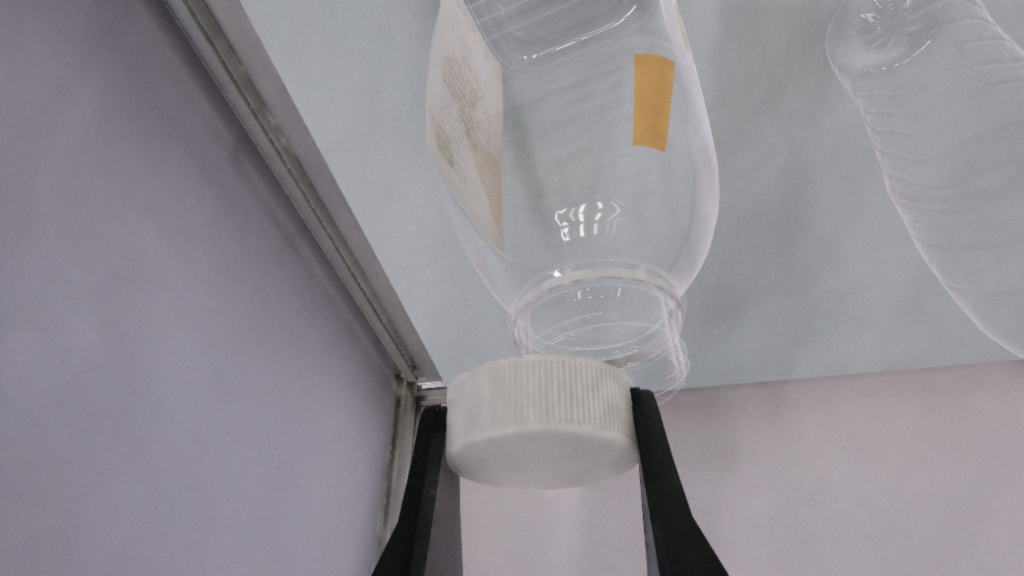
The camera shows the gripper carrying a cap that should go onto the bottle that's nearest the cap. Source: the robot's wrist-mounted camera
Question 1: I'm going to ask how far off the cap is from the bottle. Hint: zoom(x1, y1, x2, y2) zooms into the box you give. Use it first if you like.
zoom(300, 96, 780, 576)
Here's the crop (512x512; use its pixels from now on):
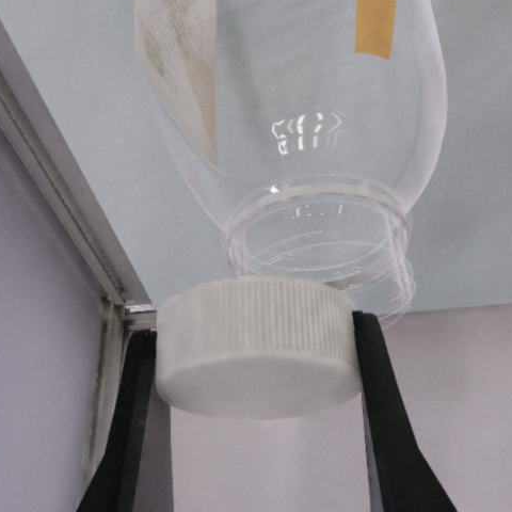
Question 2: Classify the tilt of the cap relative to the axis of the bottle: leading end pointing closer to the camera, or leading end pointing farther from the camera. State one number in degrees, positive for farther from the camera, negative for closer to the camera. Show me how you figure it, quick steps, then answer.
Leading end at (256, 320)
10 mm back along its center line: (258, 365)
If it were straight, that would be at (258, 364)
The difference has a component of 1.1 px farther from the camera
At about 1.96 px/mm, that's 1.1 / 1.96 = 0.6 mm
Its back end leans asin(0.6 / 10) = 3° that way, so its leading end points closer to the camera
Answer: -3
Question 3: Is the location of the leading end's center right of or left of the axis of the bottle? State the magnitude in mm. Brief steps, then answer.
Leading end at (256, 320), bottle at (324, 308)
Gap along the axis ≈ 2.2 mm
Pushed straight on, it lands at (256, 310)
Its miss has a component of 68.1 px left
Scale that way ≈ 4.61 px/mm
Offset = 68.1 / 4.61 = 14.8 mm
Answer: left, 14.8 mm
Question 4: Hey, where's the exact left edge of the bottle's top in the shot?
(238, 314)
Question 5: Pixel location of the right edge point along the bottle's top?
(412, 302)
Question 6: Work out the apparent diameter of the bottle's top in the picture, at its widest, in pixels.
173 px
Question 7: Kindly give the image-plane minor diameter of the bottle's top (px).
80 px
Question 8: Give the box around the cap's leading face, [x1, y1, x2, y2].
[157, 273, 356, 355]
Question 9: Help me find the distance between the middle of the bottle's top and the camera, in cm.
14.0 cm
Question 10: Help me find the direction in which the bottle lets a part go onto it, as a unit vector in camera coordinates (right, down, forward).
[-0.01, -0.80, 0.60]
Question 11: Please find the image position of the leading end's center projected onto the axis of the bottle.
(325, 318)
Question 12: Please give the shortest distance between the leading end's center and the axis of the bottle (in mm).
14.8 mm
